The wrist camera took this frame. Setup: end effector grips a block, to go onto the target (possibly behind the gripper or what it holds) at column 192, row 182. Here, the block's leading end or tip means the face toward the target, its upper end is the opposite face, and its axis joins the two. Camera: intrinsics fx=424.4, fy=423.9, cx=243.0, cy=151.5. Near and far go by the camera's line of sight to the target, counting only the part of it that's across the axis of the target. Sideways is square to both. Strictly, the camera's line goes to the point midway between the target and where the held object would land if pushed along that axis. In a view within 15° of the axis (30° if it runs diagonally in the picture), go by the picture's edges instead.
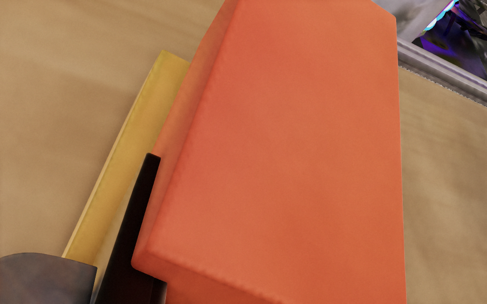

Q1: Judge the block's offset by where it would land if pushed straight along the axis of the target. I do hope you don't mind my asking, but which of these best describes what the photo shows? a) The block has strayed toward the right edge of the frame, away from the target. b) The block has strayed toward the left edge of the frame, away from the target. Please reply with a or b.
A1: a
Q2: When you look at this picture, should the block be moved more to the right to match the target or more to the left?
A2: left
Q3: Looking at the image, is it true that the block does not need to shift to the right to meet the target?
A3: Yes
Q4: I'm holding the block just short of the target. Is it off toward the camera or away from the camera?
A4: It's off away from the camera.
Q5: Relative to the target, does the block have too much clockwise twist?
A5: Yes.
